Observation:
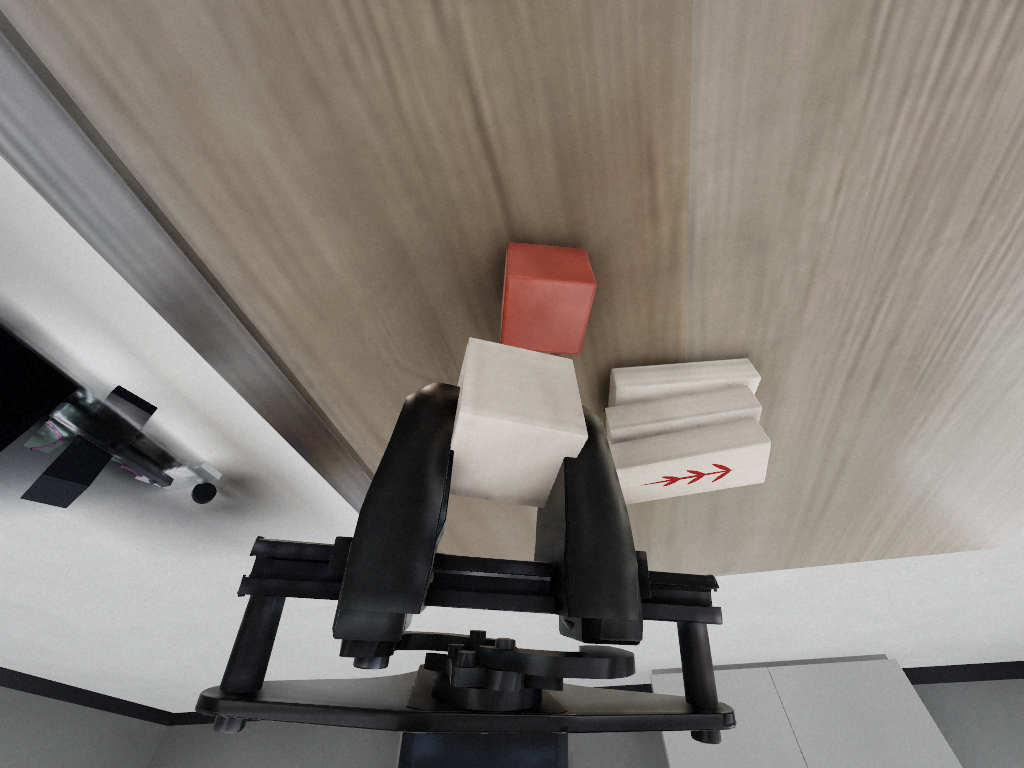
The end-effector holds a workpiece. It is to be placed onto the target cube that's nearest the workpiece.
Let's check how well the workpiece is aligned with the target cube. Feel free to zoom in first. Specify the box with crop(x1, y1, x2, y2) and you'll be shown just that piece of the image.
crop(360, 210, 690, 540)
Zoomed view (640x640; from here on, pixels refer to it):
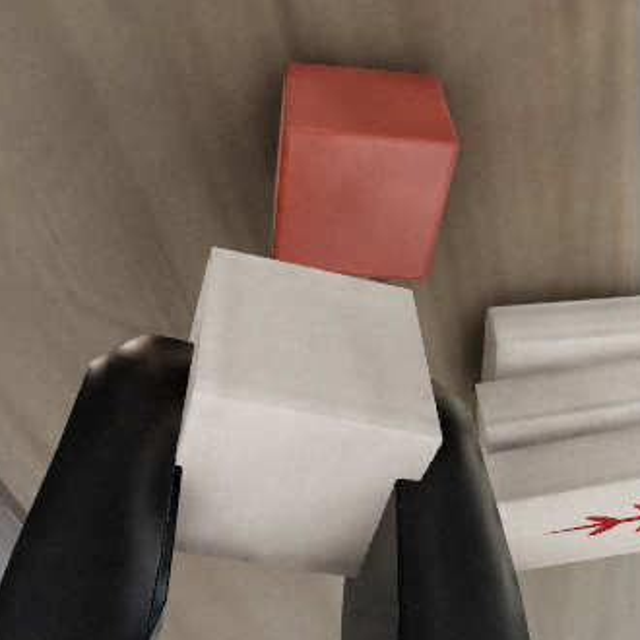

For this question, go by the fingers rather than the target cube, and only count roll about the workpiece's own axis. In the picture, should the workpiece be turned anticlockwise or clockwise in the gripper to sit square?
anticlockwise

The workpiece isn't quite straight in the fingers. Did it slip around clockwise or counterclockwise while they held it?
It slipped around clockwise, 6 degrees.

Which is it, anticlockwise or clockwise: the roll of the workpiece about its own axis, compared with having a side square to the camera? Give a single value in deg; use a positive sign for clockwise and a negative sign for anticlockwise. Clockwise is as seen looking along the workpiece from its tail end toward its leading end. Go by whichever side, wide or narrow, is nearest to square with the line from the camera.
15

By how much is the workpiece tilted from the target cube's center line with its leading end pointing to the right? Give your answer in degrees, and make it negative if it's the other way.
-1

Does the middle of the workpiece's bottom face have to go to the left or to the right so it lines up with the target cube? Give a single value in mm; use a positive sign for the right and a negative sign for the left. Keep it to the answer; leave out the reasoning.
13

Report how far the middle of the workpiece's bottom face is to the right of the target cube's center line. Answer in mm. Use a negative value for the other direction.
-13

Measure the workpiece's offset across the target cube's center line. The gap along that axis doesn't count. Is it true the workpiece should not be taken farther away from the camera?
Yes

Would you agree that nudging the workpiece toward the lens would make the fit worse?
No

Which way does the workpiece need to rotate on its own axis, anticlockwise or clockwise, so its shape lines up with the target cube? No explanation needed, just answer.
Anticlockwise

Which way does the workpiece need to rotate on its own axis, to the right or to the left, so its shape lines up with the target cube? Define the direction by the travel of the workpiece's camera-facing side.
Left
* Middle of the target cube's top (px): (360, 211)
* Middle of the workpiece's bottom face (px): (287, 344)
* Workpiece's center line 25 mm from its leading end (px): (288, 476)
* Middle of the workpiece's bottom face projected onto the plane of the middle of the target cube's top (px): (289, 231)
